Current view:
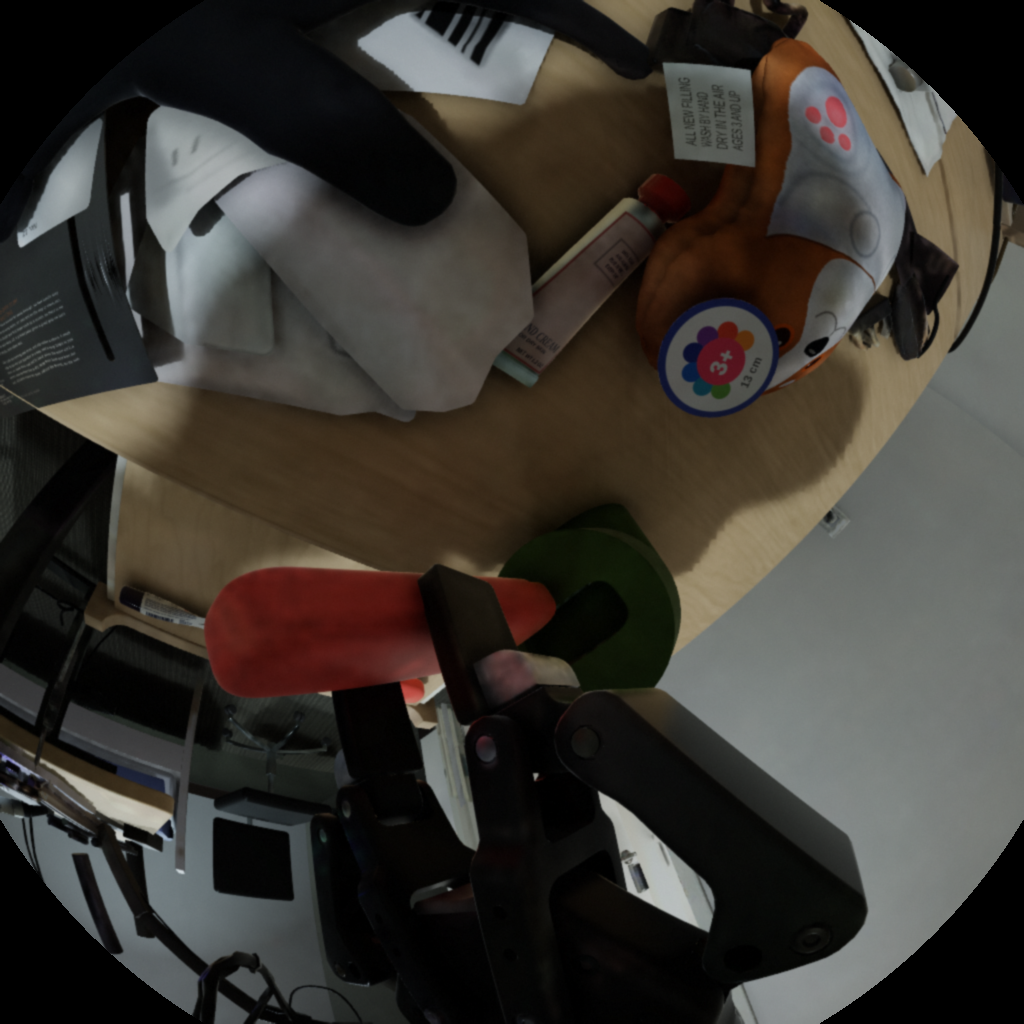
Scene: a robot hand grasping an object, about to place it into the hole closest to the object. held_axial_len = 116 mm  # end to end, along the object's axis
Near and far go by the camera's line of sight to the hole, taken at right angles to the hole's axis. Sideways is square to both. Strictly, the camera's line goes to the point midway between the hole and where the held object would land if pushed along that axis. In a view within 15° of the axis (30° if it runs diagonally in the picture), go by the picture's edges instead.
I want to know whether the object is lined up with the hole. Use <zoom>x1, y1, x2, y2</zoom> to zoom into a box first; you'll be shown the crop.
<zoom>80, 434, 670, 1024</zoom>
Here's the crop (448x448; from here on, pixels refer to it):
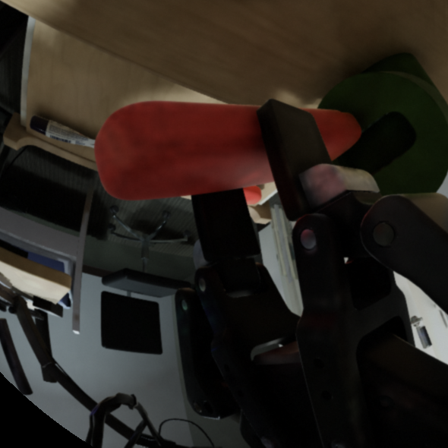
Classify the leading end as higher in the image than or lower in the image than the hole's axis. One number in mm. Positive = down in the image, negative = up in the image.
-13.9
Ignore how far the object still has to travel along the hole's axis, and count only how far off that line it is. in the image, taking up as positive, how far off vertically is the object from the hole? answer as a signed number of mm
+13.9 mm
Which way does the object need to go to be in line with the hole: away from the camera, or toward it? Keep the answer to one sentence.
It needs to go toward the camera.
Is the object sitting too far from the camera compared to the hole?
Yes
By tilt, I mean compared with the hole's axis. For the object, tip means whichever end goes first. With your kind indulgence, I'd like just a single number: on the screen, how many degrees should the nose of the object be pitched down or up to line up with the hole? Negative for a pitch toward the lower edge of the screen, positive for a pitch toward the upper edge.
+8°
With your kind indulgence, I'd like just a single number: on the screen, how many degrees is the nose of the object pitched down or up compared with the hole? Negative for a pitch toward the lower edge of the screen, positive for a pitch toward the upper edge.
-8°
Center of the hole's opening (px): (375, 147)
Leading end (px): (328, 143)
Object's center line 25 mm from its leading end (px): (302, 145)
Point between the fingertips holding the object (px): (244, 141)
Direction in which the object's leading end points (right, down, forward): [0.48, 0.18, 0.86]
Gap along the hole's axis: 6.1 mm
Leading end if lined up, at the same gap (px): (370, 150)
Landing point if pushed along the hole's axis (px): (333, 140)
